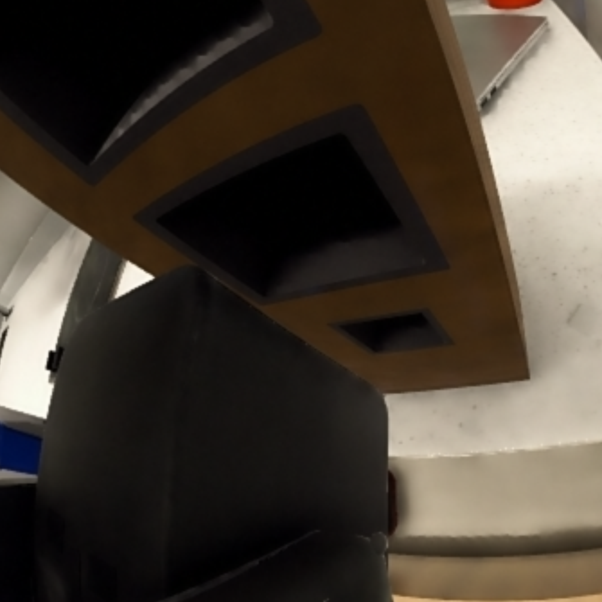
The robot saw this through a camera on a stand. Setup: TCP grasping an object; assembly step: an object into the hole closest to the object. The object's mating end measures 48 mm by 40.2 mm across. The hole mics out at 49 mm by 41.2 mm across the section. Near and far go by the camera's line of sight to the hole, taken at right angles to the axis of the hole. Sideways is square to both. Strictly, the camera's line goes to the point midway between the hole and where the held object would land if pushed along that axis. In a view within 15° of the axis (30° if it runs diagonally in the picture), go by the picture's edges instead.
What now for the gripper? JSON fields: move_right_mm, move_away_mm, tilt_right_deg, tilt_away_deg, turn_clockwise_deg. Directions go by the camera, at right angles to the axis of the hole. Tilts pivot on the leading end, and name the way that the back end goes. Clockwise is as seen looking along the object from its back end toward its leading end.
{"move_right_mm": 9.7, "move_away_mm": 4.6, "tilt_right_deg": 3, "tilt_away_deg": 3, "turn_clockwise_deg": 1}
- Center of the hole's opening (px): (288, 239)
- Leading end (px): (217, 348)
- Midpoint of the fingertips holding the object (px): (222, 562)
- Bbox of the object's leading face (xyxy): [79, 249, 373, 390]
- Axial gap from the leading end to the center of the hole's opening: 27.5 mm
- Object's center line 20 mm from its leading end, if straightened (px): (205, 468)
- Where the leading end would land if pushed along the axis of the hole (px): (248, 216)
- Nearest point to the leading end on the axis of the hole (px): (268, 363)
